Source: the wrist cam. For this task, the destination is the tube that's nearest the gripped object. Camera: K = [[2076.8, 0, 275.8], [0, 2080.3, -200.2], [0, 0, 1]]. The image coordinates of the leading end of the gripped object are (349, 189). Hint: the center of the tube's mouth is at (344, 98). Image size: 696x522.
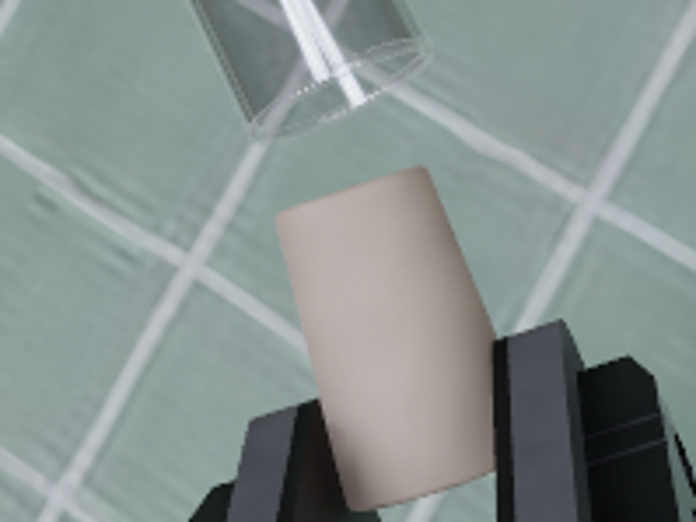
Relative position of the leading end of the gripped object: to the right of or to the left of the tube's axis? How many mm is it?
Left, 3 mm

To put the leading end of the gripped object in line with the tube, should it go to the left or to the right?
Right

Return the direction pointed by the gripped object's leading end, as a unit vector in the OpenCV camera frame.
[-0.31, -0.93, 0.21]

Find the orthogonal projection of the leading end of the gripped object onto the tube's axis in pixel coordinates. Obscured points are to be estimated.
(378, 166)

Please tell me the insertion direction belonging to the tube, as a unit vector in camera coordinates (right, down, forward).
[-0.43, -0.84, 0.33]

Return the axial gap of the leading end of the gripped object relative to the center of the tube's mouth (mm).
7 mm

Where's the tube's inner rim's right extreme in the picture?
(425, 57)

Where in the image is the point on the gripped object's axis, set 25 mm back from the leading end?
(435, 448)

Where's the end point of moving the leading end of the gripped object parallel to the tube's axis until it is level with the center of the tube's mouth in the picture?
(316, 121)

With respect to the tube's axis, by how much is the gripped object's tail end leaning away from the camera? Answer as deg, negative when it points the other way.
7

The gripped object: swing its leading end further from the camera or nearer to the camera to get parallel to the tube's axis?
Further
